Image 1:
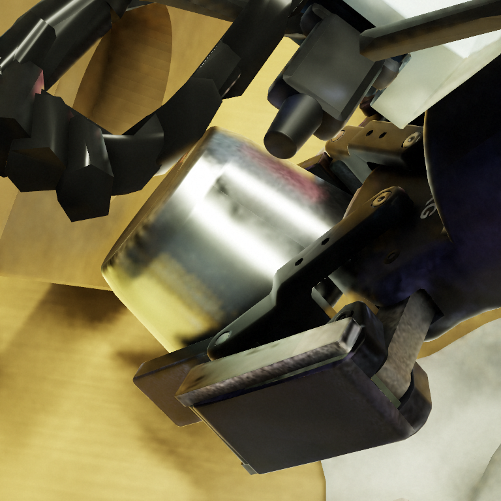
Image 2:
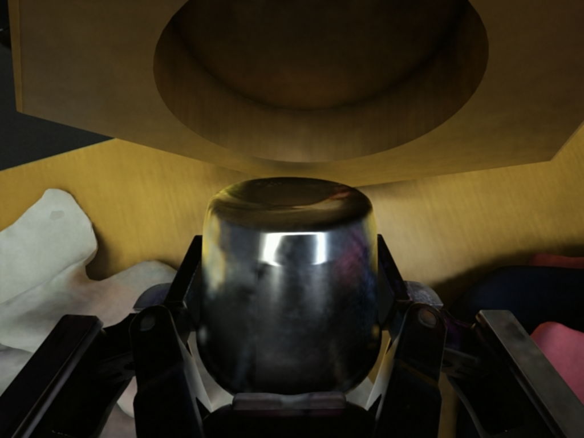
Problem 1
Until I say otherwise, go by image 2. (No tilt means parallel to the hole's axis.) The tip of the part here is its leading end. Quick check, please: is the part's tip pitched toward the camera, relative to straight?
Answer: Yes

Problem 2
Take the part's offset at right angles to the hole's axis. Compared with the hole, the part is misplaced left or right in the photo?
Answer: Left

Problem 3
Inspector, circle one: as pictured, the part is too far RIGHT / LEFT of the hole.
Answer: Left

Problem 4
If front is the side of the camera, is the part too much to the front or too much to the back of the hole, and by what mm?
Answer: Too much to the back, 25.6 mm.
